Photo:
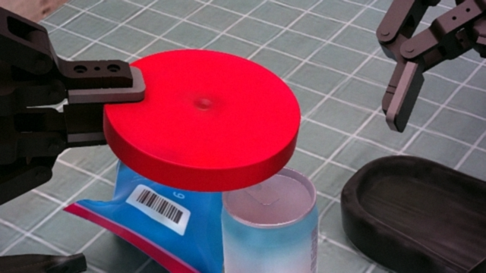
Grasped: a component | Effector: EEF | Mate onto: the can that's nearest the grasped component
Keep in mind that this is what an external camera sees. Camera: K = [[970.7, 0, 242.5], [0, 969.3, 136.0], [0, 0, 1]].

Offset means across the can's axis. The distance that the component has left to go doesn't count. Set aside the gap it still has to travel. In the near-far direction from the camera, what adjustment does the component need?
Move it nearer the camera.
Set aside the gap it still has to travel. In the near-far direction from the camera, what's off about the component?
It's too far from the camera.
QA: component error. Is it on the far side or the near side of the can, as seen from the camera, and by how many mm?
Far side, 5 mm
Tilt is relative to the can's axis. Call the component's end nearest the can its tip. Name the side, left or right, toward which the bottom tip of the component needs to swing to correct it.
right
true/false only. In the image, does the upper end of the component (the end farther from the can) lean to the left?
false
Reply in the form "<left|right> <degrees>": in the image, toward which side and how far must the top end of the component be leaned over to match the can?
left 8
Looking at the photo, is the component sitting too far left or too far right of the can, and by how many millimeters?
Too far left, 33 mm
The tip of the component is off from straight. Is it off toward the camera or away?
away
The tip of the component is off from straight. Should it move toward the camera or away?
toward
